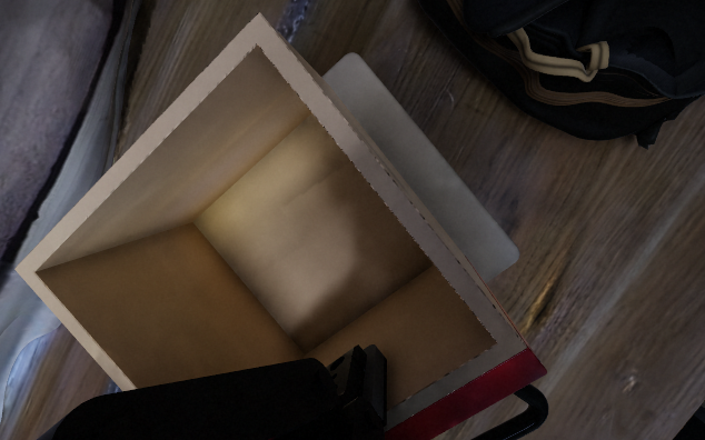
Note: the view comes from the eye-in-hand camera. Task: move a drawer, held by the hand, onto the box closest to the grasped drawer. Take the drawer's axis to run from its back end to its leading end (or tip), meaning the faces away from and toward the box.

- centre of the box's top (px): (335, 232)
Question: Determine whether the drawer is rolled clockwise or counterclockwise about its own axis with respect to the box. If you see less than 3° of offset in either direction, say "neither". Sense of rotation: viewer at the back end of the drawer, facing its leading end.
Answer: neither
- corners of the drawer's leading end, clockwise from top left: (182, 219), (329, 84), (474, 267), (314, 376)
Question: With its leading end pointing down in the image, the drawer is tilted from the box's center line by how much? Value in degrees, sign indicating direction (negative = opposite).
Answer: -6
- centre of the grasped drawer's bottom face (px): (321, 242)
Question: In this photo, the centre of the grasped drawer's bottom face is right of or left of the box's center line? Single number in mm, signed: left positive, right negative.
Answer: 5
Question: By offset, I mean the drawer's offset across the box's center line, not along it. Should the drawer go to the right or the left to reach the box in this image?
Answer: The right
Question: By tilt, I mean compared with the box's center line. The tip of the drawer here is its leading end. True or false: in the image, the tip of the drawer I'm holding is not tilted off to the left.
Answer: False
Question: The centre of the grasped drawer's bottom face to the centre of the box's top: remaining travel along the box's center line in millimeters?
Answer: Can't tell exactly from nearly end-on: probably 9 to 30 mm. A side view would help.
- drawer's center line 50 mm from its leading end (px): (294, 272)
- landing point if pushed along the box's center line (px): (326, 239)
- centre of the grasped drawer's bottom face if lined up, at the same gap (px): (330, 234)
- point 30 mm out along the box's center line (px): (322, 239)
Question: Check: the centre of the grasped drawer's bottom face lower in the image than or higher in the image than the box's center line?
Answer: lower
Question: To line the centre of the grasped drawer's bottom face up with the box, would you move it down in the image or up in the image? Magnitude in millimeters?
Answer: up, 4 mm
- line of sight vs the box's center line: 14°
